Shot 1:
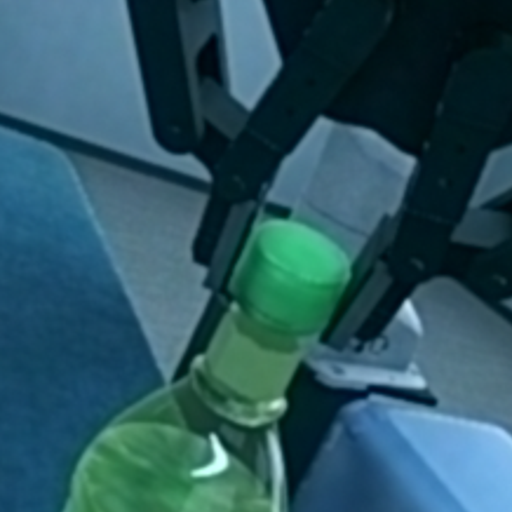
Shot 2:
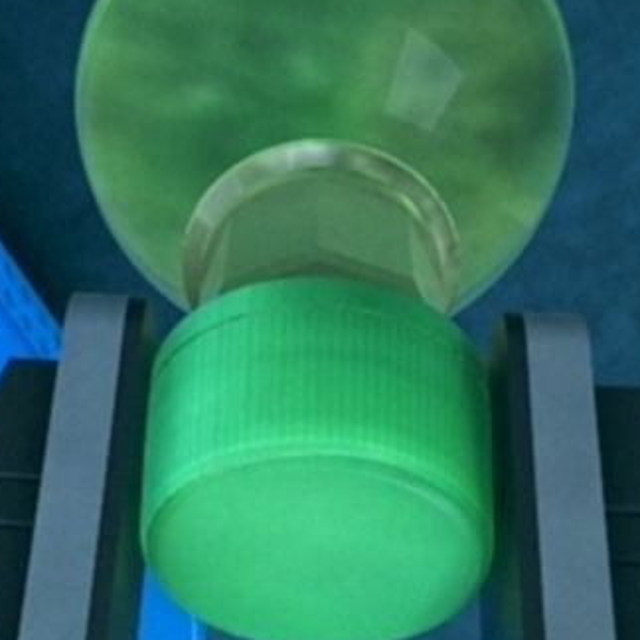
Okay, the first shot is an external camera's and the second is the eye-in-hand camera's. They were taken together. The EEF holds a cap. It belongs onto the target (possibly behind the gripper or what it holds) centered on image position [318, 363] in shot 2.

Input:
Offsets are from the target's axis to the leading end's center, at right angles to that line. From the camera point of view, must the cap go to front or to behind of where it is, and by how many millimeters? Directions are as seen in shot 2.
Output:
To behind, 2.9 mm

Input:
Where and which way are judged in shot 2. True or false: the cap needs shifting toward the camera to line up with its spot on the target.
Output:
False

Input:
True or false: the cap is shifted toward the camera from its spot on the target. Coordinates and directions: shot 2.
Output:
True

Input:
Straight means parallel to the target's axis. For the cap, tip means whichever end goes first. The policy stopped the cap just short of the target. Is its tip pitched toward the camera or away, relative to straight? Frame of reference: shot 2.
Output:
Its tip is pitched toward the camera.
